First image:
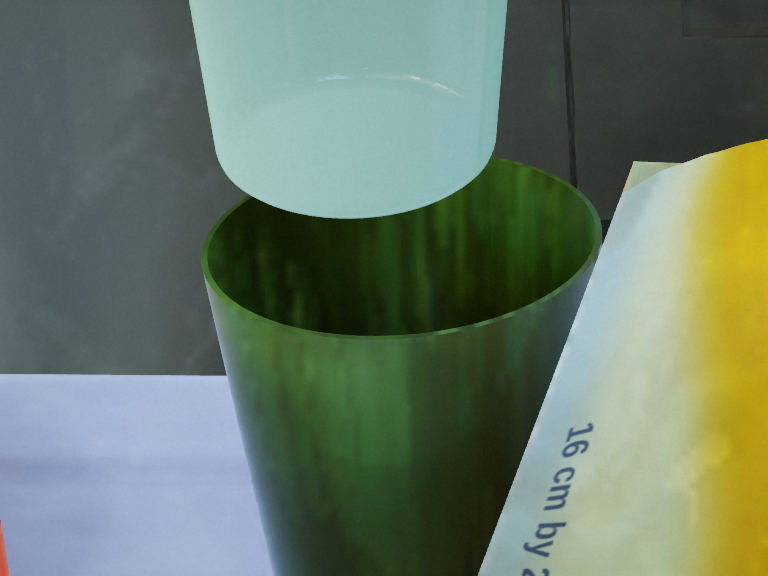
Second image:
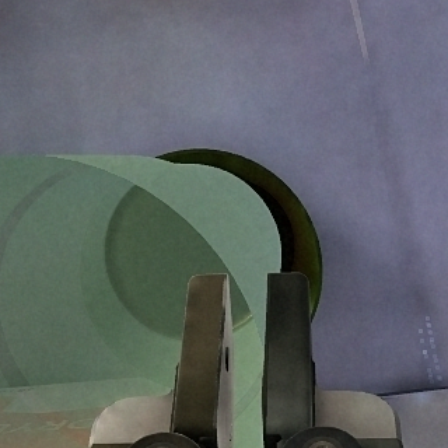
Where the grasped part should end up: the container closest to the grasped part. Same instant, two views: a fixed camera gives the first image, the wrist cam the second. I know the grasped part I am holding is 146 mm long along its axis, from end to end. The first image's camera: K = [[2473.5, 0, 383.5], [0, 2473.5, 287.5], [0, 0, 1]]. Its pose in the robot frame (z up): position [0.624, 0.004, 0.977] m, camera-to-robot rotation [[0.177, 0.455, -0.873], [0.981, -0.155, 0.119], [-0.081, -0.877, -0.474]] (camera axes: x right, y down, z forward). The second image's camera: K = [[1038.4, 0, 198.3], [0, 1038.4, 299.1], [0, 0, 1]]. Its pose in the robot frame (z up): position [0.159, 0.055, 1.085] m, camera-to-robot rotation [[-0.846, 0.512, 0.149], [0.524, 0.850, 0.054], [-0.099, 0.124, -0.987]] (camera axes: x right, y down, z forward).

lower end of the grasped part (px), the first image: (356, 149)
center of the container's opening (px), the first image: (401, 239)
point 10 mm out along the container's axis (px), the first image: (397, 193)
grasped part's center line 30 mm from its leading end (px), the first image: (349, 9)
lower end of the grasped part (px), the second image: (193, 253)
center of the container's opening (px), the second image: (199, 272)
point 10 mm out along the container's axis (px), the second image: (196, 275)
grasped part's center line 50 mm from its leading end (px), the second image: (157, 284)
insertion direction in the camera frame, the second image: [0.10, -0.12, 0.99]
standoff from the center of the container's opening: 18.7 mm
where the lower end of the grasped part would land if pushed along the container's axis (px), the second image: (199, 248)
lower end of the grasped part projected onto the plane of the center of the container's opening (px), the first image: (364, 236)
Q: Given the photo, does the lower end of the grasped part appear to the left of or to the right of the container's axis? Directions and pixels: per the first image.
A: left
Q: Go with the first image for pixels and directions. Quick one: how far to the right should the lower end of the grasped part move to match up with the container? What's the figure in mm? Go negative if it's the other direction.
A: +7.0
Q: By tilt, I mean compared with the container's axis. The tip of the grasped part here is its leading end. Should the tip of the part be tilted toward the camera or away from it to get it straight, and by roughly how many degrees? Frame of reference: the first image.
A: Toward the camera, 6°
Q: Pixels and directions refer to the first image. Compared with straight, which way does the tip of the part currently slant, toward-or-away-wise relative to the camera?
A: Away from the camera
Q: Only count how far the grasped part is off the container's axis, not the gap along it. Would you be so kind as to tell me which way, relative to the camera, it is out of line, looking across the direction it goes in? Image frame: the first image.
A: Away from the camera
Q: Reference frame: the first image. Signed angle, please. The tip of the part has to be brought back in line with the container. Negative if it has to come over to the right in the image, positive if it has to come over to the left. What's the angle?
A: -2°
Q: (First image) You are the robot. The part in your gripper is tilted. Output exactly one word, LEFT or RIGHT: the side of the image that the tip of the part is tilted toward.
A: LEFT
